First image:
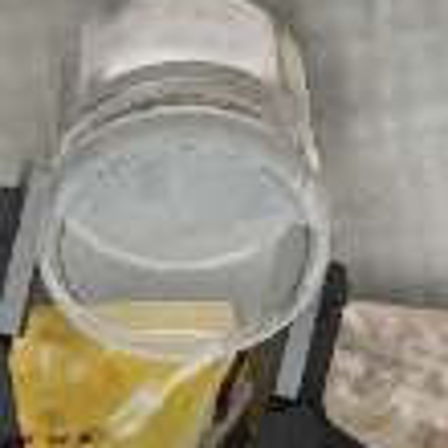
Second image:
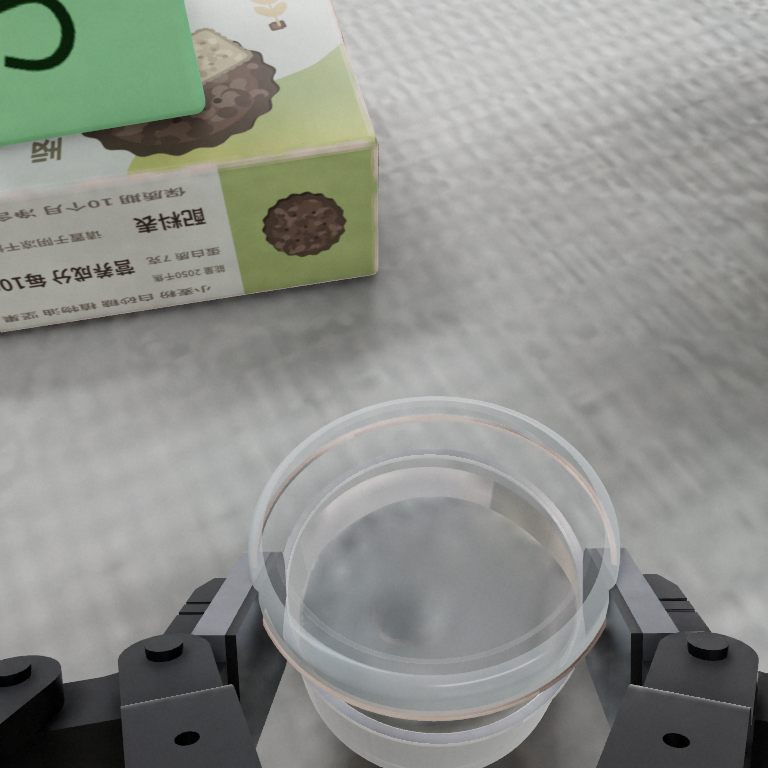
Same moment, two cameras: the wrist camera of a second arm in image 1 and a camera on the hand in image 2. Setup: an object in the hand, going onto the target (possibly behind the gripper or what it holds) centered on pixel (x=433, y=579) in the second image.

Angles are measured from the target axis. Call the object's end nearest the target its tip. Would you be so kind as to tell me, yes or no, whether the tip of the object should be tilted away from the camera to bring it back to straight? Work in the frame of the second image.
Yes

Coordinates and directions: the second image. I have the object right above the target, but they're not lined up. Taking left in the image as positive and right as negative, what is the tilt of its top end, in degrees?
4°

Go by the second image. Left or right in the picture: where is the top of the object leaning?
Left

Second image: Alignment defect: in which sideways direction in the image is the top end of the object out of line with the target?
Left
